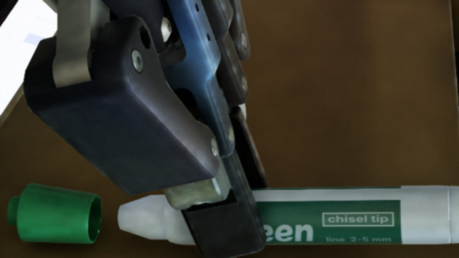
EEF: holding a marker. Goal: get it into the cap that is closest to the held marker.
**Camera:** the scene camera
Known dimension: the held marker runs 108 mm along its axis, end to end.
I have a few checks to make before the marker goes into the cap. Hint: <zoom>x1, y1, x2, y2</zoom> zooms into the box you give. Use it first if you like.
<zoom>50, 108, 200, 258</zoom>
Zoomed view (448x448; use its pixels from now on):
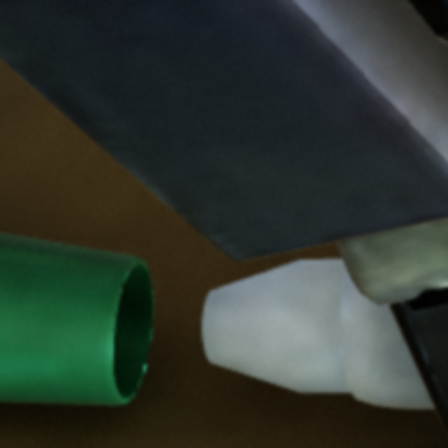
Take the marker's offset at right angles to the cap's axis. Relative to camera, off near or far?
Far
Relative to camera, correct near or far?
Near
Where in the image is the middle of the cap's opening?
[132, 331]
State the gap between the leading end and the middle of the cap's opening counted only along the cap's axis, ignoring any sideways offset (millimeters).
8.2
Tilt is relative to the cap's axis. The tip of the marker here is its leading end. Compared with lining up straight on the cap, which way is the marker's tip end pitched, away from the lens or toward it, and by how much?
Away from the lens, 4°
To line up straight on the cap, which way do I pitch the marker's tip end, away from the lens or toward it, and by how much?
Toward the lens, 4°
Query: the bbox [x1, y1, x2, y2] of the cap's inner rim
[112, 264, 152, 398]
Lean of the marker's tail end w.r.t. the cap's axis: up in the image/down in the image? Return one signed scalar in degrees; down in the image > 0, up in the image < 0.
-6
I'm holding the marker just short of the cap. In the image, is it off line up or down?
up
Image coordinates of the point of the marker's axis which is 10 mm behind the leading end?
[301, 326]
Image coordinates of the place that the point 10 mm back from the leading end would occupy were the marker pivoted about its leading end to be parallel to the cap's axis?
[302, 335]
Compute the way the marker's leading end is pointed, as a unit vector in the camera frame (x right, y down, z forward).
[-0.98, 0.03, 0.20]
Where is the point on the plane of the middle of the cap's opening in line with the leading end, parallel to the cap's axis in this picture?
[140, 319]
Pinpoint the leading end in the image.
[213, 326]
